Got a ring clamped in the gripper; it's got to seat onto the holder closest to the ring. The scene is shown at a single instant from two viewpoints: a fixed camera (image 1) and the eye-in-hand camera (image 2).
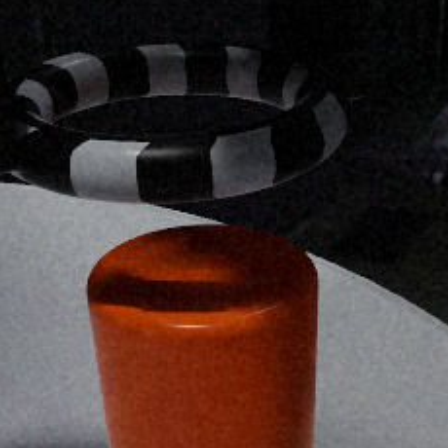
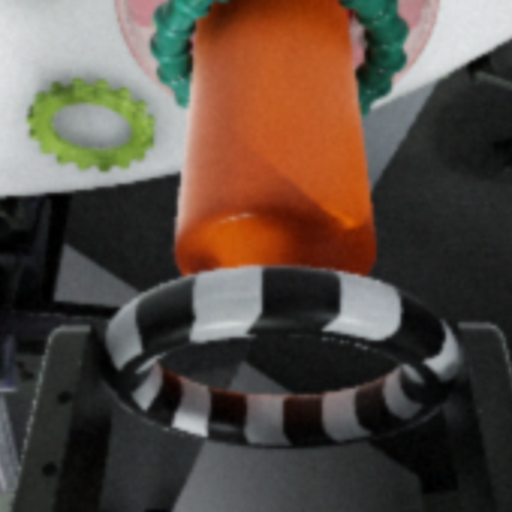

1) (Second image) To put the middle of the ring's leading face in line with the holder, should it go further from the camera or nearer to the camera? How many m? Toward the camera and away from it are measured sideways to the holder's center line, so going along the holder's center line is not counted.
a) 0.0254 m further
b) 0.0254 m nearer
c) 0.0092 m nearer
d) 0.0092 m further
d
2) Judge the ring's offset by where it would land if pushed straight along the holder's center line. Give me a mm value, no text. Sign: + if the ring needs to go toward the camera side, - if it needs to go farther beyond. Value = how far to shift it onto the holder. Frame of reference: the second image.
-9.2
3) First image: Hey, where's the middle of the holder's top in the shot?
(203, 265)
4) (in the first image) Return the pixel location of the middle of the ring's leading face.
(170, 142)
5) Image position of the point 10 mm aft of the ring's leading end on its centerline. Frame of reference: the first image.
(166, 84)
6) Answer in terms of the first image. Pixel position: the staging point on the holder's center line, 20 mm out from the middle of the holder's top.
(196, 156)
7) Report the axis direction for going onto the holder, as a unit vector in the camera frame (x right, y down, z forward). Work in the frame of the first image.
[-0.02, 0.86, 0.51]
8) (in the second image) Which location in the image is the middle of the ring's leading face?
(275, 341)
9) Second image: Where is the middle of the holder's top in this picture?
(274, 269)
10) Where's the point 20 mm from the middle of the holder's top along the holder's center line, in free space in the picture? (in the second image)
(275, 364)
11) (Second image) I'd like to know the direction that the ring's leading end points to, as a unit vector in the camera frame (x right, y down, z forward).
[0.03, -0.81, 0.59]
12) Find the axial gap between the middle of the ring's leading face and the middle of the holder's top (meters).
0.0197 m
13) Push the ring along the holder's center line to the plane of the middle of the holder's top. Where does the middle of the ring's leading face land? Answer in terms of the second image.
(274, 244)
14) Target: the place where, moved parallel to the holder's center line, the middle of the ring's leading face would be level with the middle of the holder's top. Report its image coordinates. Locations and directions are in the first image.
(178, 246)
